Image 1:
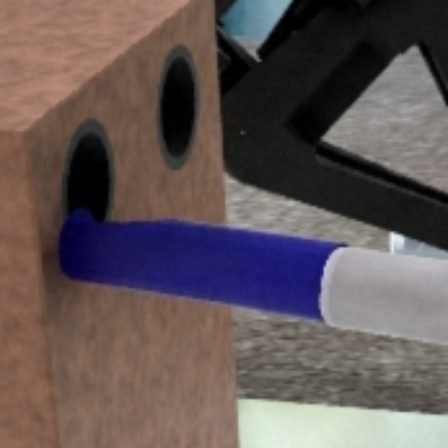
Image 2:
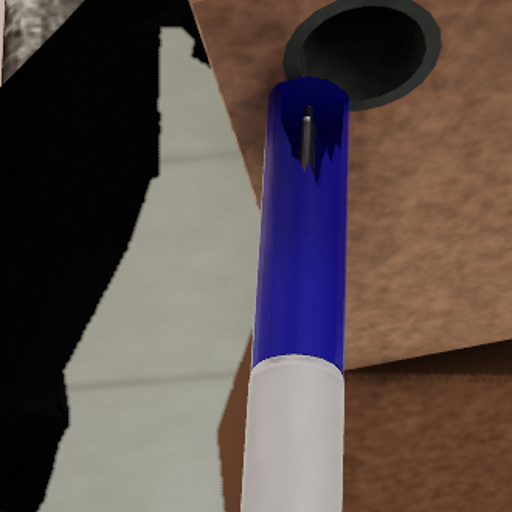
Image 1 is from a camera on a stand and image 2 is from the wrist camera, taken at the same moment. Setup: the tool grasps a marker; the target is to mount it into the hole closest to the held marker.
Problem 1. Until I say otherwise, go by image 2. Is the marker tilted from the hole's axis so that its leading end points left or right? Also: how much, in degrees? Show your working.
Leading end at x=308, y=103
50 mm back along its center line: x=293, y=475
If it were straight, that would be at x=368, y=466
The difference has a component of 76.2 px left
At about 9.66 px/mm, that's 76.2 / 9.66 = 7.9 mm
Its back end leans asin(7.9 / 50) = 9° that way, so its leading end points right
=> right, 9 degrees

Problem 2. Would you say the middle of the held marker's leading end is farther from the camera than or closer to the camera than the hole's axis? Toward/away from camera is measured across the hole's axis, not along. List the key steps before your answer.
Image 2: leading end at x=308, y=103, hole at x=362, y=55
Image 1: leading end at x=78, y=243, hole at x=89, y=188
Let g be the gap along the axis, d the offset away from image 2's camera, and s the offset to the right in image 2
s ≈ -7.4 mm
In image 2 it looks 4.1 mm out along the axis: 0.72 g + 0.69 d + 0.02 s = 4.1
In image 1 it looks 7.4 mm across the axis (down is positive): 0.94 d - 0.35 s = 7.4
Solving: g = 1.0 mm, d = 5.1 mm
=> farther
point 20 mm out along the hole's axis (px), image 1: x=228, y=198
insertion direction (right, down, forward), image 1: [-0.97, -0.09, 0.24]
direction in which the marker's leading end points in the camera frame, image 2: [0.05, -0.88, 0.47]
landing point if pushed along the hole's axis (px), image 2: x=307, y=97
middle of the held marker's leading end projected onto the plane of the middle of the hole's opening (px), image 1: x=71, y=242
